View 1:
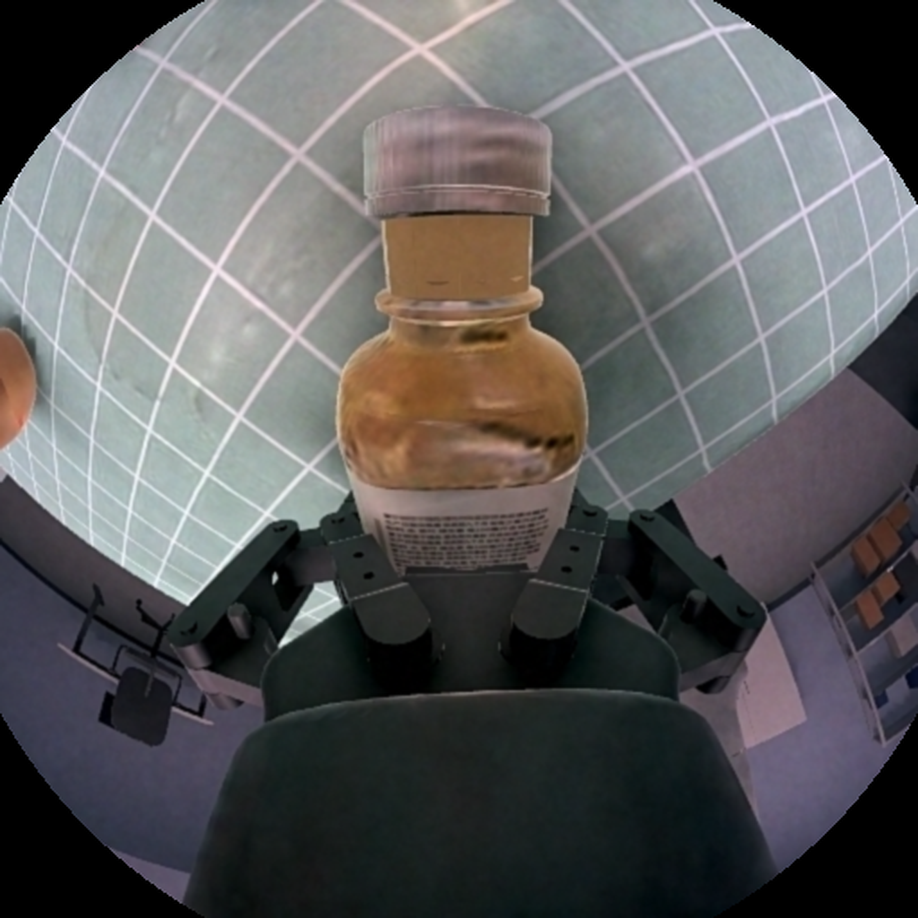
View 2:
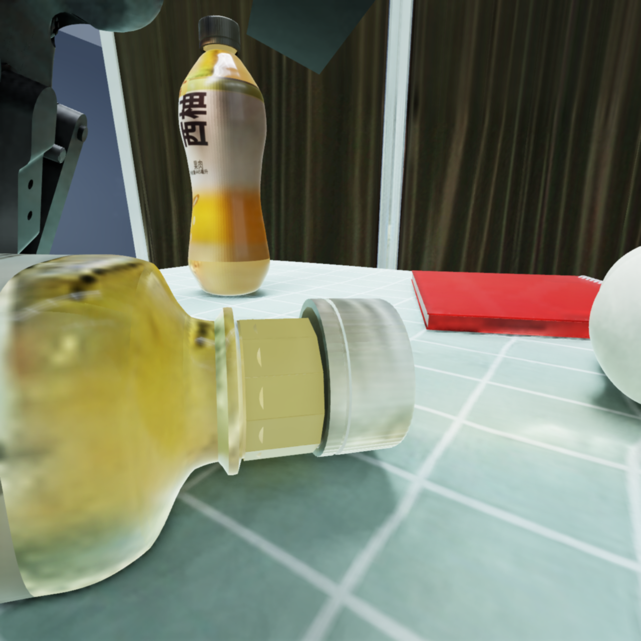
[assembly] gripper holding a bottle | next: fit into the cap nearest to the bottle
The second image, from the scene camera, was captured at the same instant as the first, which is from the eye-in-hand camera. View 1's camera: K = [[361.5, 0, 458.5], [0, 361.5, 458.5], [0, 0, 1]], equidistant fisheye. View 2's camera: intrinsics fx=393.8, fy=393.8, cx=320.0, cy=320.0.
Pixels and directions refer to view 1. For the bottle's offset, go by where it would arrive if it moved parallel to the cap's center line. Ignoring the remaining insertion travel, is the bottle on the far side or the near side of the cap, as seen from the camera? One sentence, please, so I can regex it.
It is on the far side.

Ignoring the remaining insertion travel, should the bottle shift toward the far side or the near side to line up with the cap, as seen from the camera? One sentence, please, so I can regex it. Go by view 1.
It should shift toward the near side.
